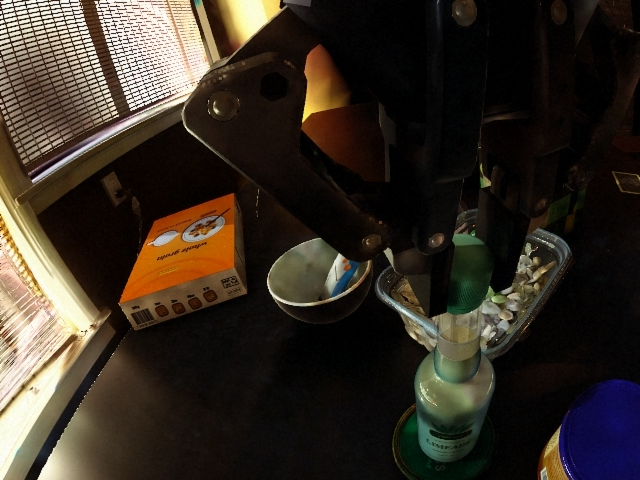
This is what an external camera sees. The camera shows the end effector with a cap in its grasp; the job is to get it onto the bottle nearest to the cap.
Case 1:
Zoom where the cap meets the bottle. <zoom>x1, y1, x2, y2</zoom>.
<zoom>380, 240, 490, 350</zoom>
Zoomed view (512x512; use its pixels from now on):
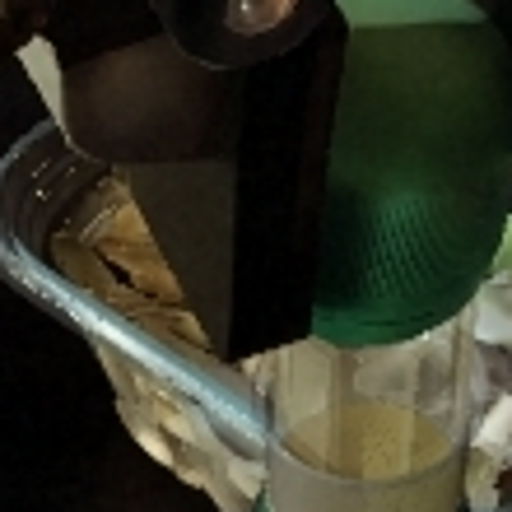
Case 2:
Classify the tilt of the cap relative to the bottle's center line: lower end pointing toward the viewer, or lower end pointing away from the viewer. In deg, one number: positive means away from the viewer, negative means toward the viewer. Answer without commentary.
9
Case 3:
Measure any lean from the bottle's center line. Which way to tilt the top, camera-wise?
Away from the camera.
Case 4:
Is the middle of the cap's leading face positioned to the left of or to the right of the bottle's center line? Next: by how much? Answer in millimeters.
1.7 mm left
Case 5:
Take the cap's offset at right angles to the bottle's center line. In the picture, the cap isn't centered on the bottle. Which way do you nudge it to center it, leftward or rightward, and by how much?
Rightward, 1.7 mm
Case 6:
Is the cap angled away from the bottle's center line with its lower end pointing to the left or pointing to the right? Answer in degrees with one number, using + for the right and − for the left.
-6
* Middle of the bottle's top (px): (375, 283)
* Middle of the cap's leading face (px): (359, 230)
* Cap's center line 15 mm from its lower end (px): (377, 121)
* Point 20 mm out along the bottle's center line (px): (378, 117)
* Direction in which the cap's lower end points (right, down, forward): [0.21, 0.71, 0.67]
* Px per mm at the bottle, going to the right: 10.4
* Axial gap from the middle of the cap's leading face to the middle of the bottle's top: 7.4 mm
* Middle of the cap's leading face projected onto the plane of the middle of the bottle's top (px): (358, 287)
